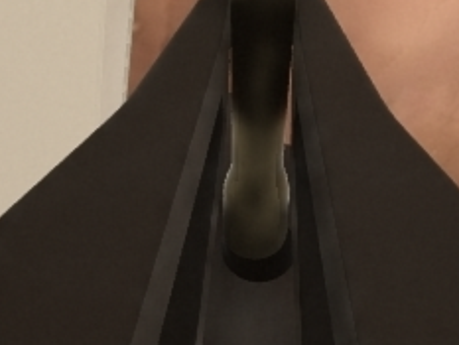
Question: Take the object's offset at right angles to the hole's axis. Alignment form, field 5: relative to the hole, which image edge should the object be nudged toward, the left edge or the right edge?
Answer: Right edge

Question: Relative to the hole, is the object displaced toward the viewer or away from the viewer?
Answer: Toward the viewer

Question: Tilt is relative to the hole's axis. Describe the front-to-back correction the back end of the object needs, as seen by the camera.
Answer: Leaning toward the camera

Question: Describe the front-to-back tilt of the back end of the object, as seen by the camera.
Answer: Leaning away from the camera

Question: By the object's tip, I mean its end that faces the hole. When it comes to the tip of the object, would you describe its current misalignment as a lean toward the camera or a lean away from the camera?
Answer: Toward

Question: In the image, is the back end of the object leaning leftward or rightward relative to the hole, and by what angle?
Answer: Leftward, 2°
